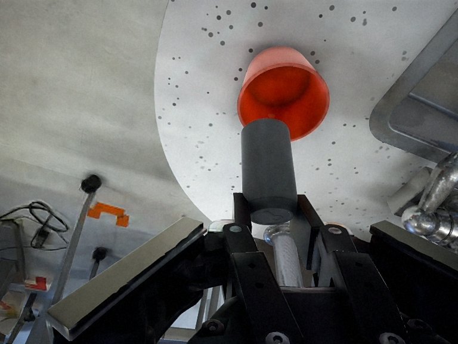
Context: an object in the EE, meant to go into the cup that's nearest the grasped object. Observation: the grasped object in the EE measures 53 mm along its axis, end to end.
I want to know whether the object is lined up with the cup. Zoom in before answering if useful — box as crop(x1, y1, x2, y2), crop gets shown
crop(90, 20, 350, 280)
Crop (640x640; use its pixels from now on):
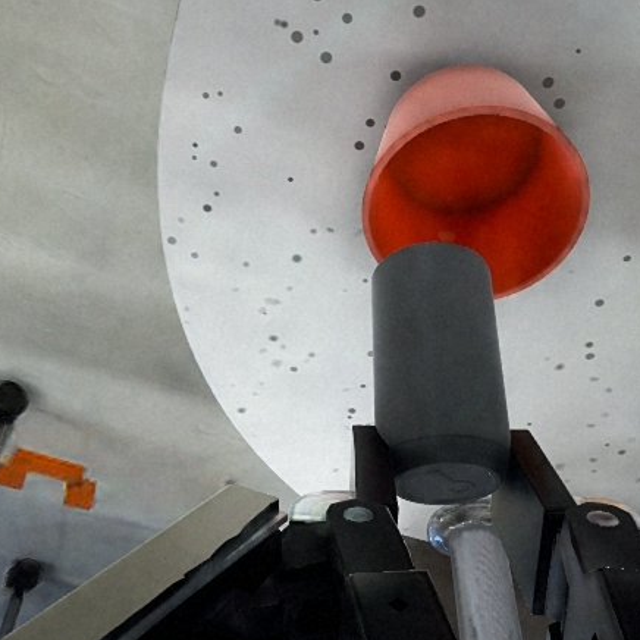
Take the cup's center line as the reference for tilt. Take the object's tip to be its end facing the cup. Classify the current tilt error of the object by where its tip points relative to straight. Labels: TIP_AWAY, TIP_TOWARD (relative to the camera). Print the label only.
TIP_TOWARD
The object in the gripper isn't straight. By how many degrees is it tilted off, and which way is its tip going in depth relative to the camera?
16°, tip toward the camera
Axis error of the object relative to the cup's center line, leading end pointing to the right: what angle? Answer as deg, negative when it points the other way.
2
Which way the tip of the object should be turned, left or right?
It should be turned to the left.
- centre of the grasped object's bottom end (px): [429, 274]
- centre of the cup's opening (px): [474, 215]
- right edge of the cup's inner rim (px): [583, 197]
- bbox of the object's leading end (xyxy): [372, 236, 487, 308]
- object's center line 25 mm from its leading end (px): [436, 365]
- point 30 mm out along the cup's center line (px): [487, 287]
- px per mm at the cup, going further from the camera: 3.4
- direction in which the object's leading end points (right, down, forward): [0.00, -0.86, 0.51]
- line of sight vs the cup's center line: 33°
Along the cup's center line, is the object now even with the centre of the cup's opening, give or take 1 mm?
no
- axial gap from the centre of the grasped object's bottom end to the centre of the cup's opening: 22 mm
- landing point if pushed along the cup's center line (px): [425, 222]
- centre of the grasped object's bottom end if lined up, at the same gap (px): [483, 267]
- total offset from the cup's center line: 13 mm
